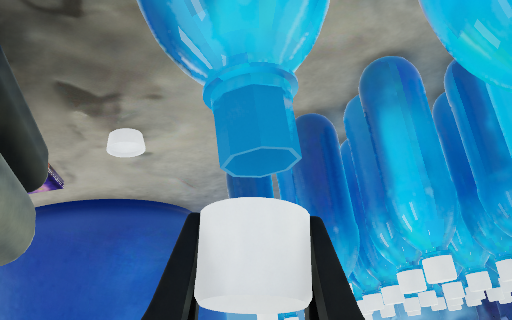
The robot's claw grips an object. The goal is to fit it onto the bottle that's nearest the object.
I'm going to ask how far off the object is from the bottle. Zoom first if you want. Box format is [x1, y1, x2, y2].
[120, 20, 420, 320]
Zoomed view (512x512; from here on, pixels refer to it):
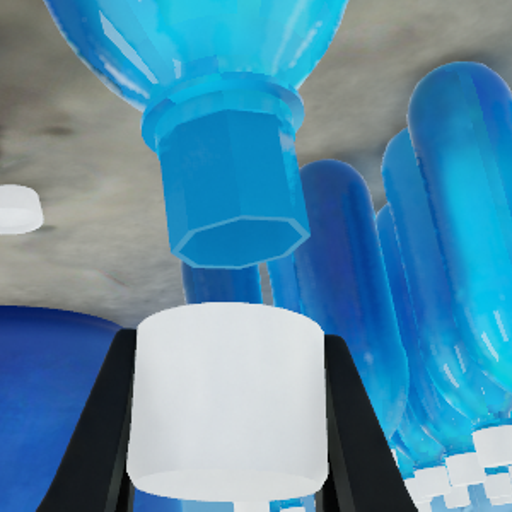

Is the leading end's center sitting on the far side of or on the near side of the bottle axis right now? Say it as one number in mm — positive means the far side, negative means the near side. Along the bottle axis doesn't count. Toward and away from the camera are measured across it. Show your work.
Leading end at (230, 337), bottle at (241, 244)
Gap along the axis ≈ 18.8 mm
Pushed straight on, it lands at (215, 232)
Its miss has a component of 15.0 px to the near side
Scale that way ≈ 2.14 px/mm
Offset = 15.0 / 2.14 = 7.0 mm
Answer: -7.0

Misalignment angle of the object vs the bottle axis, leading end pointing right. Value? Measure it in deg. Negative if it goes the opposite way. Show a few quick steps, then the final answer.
Leading end at (230, 337)
20 mm back along its center line: (227, 460)
If it were straight, that would be at (246, 460)
The difference has a component of 18.6 px left
At about 6.46 px/mm, that's 18.6 / 6.46 = 2.9 mm
Its rear end leans asin(2.9 / 20) = 8° that way, so its leading end points right
Answer: 8

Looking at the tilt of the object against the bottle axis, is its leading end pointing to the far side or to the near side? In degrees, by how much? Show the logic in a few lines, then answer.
Leading end at (230, 337)
20 mm back along its center line: (227, 460)
If it were straight, that would be at (246, 460)
The difference has a component of 1.3 px to the near side
At about 0.88 px/mm, that's 1.3 / 0.88 = 1.5 mm
Its rear end leans asin(1.5 / 20) = 4° that way, so its leading end points to the far side
Answer: far side, 4 deg
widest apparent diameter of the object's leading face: 187 px
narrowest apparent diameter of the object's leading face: 63 px
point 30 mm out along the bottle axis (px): (265, 409)
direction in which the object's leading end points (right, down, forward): [0.02, -0.90, 0.44]
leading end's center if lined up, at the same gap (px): (255, 344)
